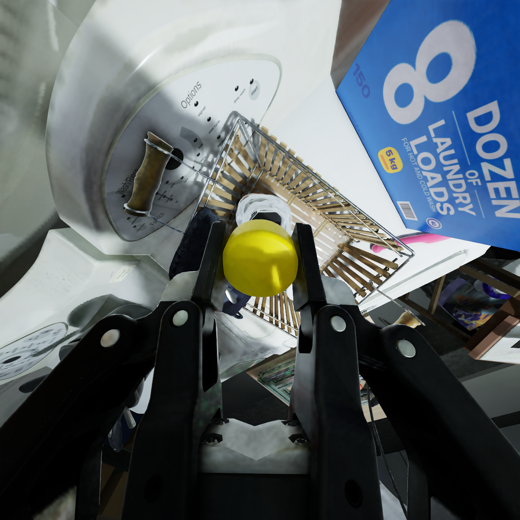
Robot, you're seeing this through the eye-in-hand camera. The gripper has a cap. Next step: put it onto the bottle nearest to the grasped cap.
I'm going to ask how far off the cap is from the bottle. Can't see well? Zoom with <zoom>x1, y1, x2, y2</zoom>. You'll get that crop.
<zoom>190, 200, 320, 330</zoom>
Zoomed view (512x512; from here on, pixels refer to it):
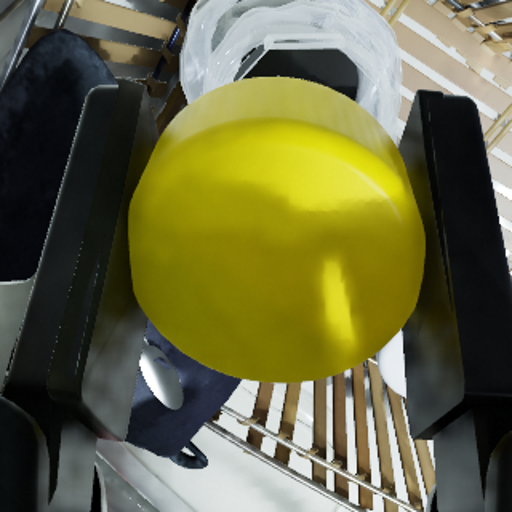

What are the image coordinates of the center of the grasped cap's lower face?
[278, 207]

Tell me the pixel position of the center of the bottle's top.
[305, 135]

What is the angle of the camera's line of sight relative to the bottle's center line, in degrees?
13

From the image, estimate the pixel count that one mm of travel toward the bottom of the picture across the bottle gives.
6.4

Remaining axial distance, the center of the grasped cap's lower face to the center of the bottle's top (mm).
Hard to tell when looking along the axis: roughly 9 to 20 mm. A look from the side would help.

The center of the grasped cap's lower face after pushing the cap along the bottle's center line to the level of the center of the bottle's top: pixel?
[281, 174]

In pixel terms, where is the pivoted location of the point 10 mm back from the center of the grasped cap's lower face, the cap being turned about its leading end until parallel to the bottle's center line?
[274, 235]

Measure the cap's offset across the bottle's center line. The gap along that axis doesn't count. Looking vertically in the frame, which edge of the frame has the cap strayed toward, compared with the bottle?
The bottom edge

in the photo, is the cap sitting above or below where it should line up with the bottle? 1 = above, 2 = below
2

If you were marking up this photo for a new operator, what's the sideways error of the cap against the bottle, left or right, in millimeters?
Left, 4 mm

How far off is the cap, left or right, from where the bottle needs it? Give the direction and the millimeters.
4 mm left

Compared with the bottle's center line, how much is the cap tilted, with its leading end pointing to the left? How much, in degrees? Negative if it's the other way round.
1

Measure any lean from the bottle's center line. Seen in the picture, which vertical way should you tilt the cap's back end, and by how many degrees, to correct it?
Up, 8°

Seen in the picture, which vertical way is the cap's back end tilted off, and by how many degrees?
Down, 8°

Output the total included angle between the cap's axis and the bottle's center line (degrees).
8
